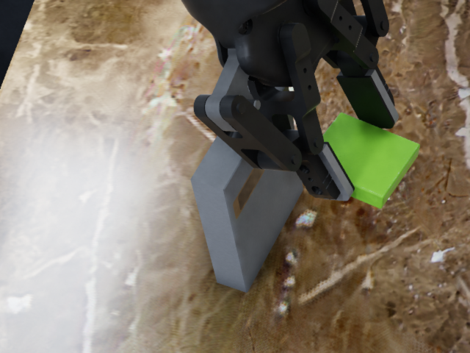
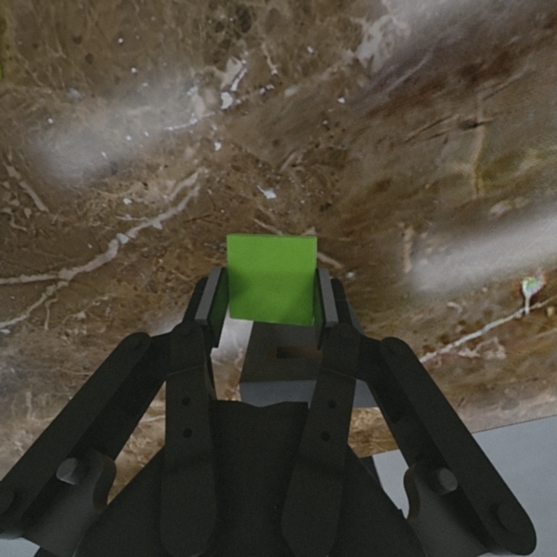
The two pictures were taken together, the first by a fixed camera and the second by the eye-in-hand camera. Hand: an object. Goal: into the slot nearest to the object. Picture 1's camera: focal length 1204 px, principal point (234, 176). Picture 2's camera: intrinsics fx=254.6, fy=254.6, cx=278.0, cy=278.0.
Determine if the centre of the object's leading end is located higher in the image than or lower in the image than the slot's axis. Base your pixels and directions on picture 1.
higher
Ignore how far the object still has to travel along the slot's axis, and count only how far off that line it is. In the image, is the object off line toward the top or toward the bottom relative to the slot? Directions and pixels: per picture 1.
Toward the top
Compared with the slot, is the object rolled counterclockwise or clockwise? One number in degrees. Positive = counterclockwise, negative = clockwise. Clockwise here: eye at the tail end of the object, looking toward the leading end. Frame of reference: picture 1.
-10
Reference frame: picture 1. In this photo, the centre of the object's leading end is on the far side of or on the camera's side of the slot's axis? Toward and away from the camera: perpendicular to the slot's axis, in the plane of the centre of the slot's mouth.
far side
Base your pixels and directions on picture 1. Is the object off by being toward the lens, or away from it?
Away from the lens, 12.7 mm.
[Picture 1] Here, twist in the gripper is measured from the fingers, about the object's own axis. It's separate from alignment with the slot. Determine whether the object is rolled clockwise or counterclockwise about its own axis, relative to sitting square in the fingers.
clockwise
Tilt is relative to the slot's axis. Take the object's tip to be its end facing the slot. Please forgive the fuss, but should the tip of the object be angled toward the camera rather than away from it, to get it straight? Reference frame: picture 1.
No
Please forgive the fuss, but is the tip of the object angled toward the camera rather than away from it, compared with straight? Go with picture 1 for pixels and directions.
Yes
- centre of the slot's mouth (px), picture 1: (259, 169)
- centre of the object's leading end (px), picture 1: (320, 142)
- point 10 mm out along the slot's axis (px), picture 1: (275, 174)
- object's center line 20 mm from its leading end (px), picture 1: (353, 156)
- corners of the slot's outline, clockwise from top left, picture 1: (277, 128), (279, 142), (240, 210), (237, 197)
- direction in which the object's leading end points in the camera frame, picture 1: [-0.87, -0.39, 0.32]
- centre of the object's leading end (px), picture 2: (271, 319)
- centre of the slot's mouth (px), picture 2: (316, 351)
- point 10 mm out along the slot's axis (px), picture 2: (316, 337)
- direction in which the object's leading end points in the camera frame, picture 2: [-0.01, 0.97, 0.24]
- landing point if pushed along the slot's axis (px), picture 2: (274, 355)
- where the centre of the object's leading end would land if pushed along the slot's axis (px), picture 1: (278, 130)
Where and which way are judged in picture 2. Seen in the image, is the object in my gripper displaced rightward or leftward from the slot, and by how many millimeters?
Leftward, 26.2 mm
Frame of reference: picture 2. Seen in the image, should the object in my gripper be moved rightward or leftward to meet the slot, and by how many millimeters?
Rightward, 26.2 mm
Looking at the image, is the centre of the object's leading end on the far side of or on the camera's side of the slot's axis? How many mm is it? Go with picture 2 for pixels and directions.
3.3 mm to the camera's side
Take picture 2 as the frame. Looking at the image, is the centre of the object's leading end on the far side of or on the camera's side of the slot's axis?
camera's side
